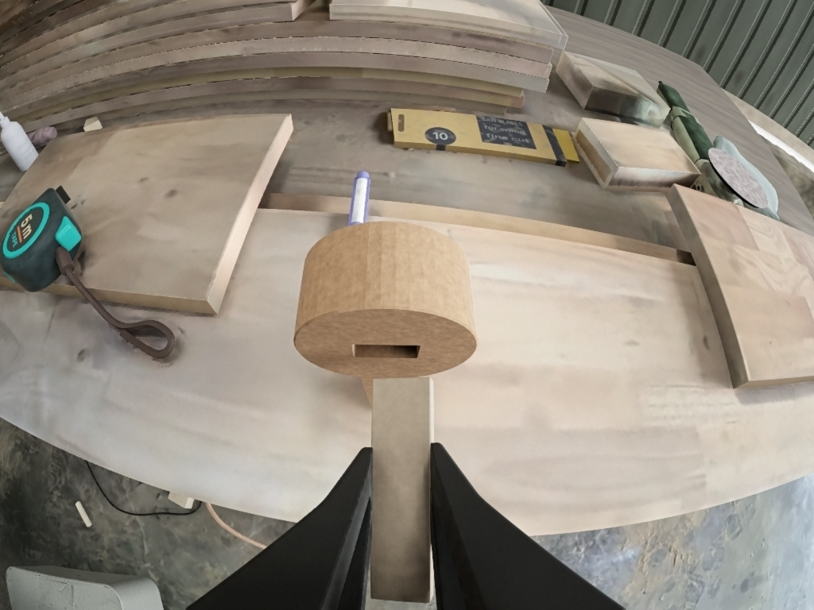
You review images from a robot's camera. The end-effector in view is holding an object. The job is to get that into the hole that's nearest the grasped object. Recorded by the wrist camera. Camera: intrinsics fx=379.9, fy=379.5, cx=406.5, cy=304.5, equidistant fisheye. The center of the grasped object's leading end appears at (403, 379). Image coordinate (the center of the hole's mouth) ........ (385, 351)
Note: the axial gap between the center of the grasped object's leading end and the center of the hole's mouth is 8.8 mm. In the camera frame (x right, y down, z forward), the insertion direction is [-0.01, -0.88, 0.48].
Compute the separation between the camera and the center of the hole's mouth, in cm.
12.0 cm

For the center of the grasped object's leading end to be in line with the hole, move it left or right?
Left

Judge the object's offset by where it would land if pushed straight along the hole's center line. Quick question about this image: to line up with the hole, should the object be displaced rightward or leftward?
It should be displaced leftward.

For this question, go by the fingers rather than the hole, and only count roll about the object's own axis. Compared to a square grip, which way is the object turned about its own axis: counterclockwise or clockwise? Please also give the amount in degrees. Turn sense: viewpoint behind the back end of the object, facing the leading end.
Counterclockwise, 11 degrees

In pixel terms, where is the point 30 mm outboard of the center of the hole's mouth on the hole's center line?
(385, 446)

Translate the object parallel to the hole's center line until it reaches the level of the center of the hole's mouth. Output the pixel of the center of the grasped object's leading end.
(403, 353)

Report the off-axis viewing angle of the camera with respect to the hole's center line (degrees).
68 degrees

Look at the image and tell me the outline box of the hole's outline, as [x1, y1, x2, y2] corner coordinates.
[351, 344, 420, 358]

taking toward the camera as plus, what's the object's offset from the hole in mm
-1.9 mm

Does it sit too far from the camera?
Yes.

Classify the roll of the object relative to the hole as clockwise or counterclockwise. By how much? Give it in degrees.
Counterclockwise, 14 degrees

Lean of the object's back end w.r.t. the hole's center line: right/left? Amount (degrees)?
Left, 1 degree

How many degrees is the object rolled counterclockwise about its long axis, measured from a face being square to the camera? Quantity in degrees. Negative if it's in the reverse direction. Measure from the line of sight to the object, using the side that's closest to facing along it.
+11

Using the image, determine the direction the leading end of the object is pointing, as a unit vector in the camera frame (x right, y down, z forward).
[0.00, -0.93, 0.37]

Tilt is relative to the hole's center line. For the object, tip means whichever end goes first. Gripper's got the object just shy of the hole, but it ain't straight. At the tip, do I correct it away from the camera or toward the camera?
Away

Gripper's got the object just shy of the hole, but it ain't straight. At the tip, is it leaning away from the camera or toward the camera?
Toward

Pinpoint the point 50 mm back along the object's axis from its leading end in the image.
(402, 539)
